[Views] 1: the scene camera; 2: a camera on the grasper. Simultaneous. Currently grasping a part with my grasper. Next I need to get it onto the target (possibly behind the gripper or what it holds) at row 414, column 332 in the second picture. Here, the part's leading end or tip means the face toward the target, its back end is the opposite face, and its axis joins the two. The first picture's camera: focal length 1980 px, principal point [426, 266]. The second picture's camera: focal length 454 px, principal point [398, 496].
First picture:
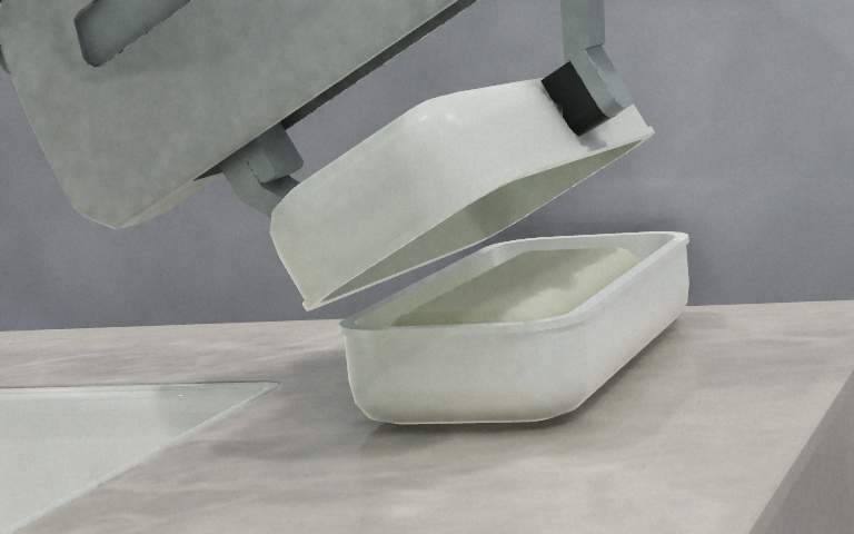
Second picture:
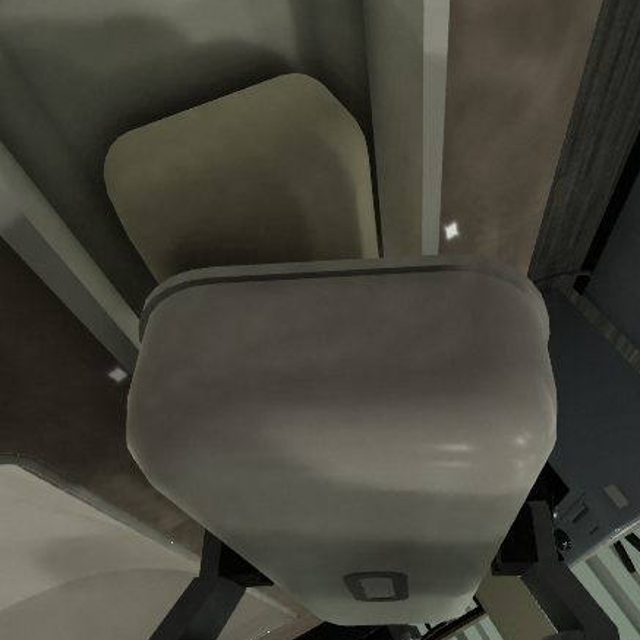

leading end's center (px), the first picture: [497, 213]
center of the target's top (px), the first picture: [517, 277]
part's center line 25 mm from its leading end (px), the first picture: [449, 134]
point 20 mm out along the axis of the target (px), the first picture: [511, 205]
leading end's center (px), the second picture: [377, 496]
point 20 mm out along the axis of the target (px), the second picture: [366, 472]
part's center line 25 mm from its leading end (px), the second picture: [378, 580]
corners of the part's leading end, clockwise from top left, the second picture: [89, 273], [576, 246], [465, 563], [319, 569]
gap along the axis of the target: 20.3 mm
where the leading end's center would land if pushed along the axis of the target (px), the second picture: [346, 443]
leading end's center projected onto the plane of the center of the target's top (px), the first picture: [504, 287]

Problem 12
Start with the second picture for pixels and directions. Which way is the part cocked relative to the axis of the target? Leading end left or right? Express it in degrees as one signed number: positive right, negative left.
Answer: +27

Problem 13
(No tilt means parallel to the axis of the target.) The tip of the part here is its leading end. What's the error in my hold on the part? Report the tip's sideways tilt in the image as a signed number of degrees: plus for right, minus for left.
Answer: 27°

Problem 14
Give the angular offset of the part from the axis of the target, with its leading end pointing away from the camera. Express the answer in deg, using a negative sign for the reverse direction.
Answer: +6

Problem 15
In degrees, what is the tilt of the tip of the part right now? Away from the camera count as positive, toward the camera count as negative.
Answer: +6°

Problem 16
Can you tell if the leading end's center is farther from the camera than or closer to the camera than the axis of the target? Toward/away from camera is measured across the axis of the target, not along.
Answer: farther

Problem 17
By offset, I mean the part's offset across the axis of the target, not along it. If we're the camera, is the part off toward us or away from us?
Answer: away from us

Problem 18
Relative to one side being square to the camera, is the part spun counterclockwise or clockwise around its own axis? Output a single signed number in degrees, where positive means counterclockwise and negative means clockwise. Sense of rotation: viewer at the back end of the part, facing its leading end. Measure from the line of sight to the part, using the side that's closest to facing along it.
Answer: +5
